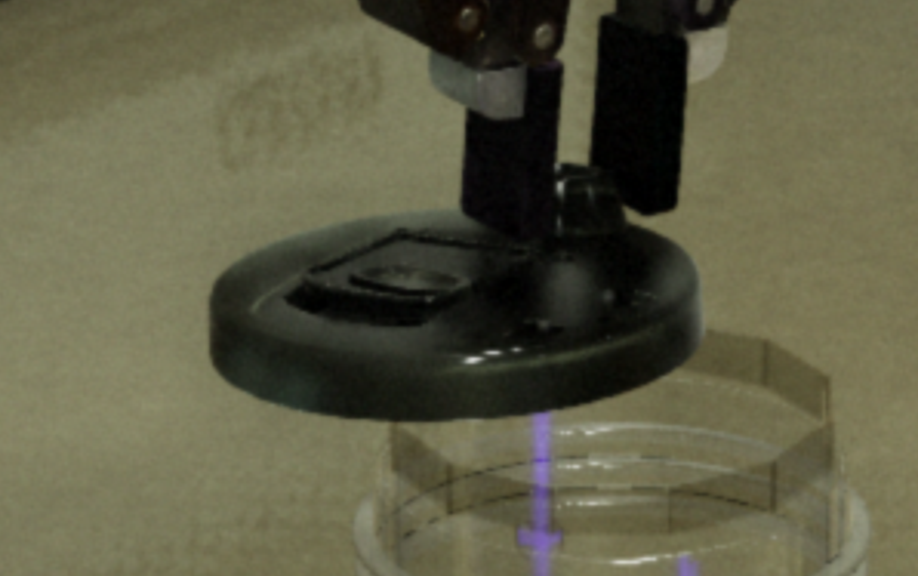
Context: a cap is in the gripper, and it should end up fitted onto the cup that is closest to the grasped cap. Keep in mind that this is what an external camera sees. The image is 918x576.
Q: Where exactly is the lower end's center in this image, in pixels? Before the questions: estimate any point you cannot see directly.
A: [456, 341]
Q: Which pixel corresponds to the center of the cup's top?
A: [611, 399]
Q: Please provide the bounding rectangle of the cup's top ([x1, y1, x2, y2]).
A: [388, 317, 834, 488]
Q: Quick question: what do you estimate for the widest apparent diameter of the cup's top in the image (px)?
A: 446
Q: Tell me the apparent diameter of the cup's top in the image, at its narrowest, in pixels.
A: 171
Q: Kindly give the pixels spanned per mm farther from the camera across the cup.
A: 2.0
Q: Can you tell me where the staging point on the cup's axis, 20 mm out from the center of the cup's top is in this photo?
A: [611, 305]
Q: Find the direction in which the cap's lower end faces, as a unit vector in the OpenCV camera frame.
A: [0.06, 0.93, 0.37]
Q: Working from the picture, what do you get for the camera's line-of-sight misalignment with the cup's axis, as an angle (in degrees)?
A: 67
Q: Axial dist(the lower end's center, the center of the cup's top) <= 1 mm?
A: No
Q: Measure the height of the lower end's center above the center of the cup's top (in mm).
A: 10
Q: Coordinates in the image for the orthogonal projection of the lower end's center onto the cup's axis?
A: [611, 353]
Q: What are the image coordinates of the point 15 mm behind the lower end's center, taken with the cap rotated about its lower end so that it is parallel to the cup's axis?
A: [455, 270]
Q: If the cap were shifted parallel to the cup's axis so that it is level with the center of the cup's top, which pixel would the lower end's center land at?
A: [457, 387]
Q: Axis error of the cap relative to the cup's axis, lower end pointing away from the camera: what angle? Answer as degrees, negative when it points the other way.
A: -4
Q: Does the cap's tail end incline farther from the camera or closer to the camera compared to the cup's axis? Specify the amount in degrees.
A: 4° farther
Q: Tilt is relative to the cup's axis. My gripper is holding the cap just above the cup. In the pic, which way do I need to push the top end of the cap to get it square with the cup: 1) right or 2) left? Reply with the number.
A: 1
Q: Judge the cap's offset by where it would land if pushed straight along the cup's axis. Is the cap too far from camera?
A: Yes
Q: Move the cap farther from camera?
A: No
